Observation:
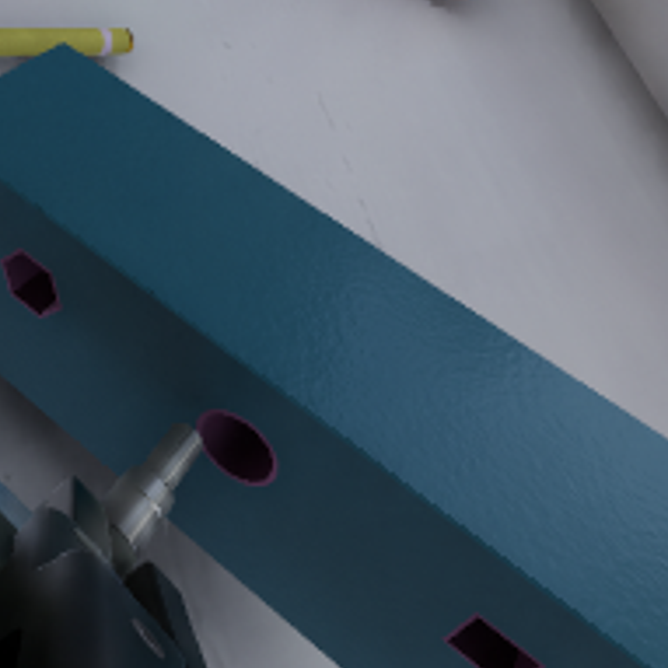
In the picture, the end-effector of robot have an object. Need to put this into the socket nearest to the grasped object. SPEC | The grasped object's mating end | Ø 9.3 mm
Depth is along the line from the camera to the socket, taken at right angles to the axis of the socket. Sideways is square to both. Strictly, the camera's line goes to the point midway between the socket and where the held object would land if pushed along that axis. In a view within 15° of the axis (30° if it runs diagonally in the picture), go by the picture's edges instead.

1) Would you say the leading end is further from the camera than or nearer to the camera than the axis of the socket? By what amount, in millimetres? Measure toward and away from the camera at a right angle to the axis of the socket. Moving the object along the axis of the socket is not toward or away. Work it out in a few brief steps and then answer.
Leading end at (188, 435), socket at (235, 448)
Gap along the axis ≈ 5.9 mm
Pushed straight in, it lands at (207, 413)
Its miss has a component of 7.5 px nearer to the camera
Scale that way ≈ 3.53 px/mm
Offset = 7.5 / 3.53 = 2.1 mm
Final answer: nearer, 2.1 mm
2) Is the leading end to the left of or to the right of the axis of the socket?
left
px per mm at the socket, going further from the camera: 3.5
